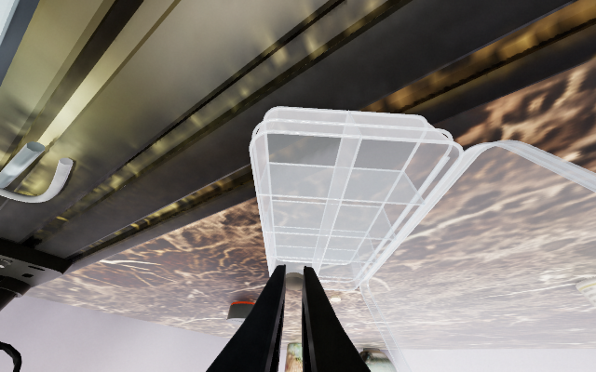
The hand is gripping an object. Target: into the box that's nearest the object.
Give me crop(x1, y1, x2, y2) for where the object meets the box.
crop(230, 210, 350, 330)
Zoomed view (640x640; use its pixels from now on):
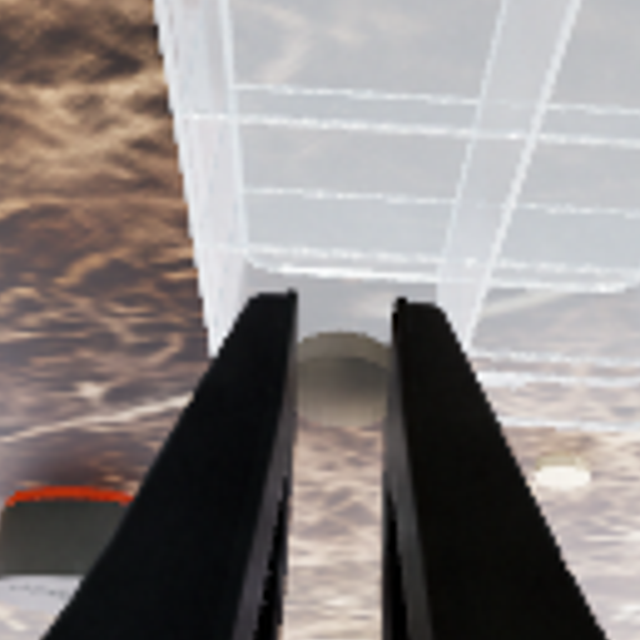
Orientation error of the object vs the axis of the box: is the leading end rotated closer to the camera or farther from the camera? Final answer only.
farther
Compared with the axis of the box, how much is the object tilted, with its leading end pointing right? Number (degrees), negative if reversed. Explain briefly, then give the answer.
Leading end at [344, 356]
10 mm back along its center line: [336, 459]
If it were straight, that would be at [338, 469]
The difference has a component of 1.6 px left
At about 10.8 px/mm, that's 1.6 / 10.8 = 0.1 mm
Its back end leans asin(0.1 / 10) = 1° that way, so its leading end points right
Answer: 1
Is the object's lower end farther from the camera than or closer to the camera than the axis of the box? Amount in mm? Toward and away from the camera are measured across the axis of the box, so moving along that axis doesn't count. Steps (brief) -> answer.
Leading end at [344, 356], box at [349, 196]
Gap along the axis ≈ 8.5 mm
Pushed straight in, it lands at [348, 273]
Its miss has a component of 76.6 px farther from the camera
Scale that way ≈ 4.61 px/mm
Offset = 76.6 / 4.61 = 16.6 mm
Answer: 16.6 mm farther
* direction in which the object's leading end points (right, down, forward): [0.05, -0.51, 0.86]
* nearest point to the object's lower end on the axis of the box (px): [344, 285]
